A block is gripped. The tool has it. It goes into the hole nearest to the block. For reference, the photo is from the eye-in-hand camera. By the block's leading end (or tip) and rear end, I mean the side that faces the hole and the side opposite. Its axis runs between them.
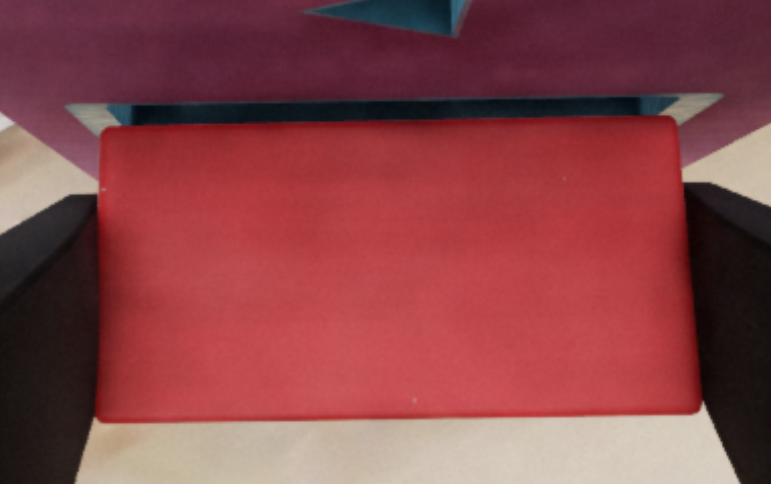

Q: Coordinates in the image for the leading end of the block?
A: (382, 132)

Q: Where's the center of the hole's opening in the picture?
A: (386, 117)

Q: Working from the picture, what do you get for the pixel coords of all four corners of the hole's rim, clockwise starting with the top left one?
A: (103, 105), (683, 96), (639, 128), (132, 136)

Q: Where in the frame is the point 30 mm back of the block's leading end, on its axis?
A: (391, 410)

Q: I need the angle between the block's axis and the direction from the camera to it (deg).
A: 78°

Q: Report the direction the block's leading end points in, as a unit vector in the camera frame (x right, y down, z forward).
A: [-0.02, -0.98, 0.19]

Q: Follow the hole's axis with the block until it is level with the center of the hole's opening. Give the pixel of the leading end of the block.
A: (382, 114)

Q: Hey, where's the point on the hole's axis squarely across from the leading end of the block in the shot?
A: (387, 136)

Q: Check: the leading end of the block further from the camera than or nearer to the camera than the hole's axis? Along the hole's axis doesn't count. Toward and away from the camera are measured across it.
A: nearer

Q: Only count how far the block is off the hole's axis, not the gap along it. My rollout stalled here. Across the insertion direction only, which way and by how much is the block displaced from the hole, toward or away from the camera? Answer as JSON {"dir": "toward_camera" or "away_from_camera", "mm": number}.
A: {"dir": "toward_camera", "mm": 1.9}
